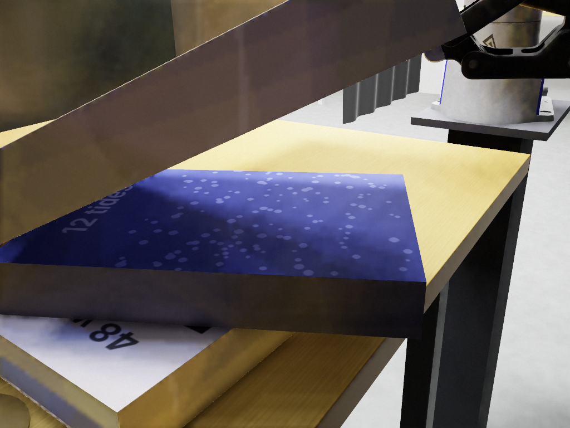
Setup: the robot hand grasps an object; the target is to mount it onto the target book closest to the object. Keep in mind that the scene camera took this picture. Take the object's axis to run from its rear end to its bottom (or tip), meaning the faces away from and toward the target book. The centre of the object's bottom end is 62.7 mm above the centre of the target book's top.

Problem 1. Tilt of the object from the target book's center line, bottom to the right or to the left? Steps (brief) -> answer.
Bottom at [225, 123]
30 mm back along its center line: [201, 76]
If it were straight, that would be at [221, 71]
The difference has a component of 20.6 px to the left
At about 1.74 px/mm, that's 20.6 / 1.74 = 11.8 mm
Its rear end leans asin(11.8 / 30) = 23° that way, so its bottom points to the right
Answer: right

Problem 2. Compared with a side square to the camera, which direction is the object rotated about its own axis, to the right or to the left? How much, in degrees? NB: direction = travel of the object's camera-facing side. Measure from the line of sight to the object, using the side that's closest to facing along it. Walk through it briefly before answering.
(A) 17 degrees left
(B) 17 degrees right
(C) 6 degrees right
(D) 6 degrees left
Across its bottom, its midline runs from [53, 203] to [437, 24]
Square to the camera, that would run from [26, 221] to [419, 26]
So it's rolled about 17° to the left
Answer: A

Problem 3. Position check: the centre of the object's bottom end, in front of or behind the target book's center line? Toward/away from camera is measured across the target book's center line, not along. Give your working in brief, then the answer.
Bottom at [225, 123], target book at [227, 210]
Gap along the axis ≈ 62.7 mm
Pushed straight on, it lands at [231, 219]
Its miss has a component of 9.0 px toward the viewer
Scale that way ≈ 0.6 px/mm
Offset = 9.0 / 0.6 = 15.0 mm
Answer: in front

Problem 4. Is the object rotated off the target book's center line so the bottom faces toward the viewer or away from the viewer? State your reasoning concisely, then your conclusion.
If it were straight, the object would be seen about 76° from end-on
It's seen about 85° from end-on
Its rear end leans 85 - 76 = 9° away from the viewer, so its bottom points toward the viewer
Answer: toward
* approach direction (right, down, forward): [0.02, 0.92, 0.40]
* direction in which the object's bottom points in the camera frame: [0.42, 0.86, 0.28]
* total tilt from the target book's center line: 25 degrees
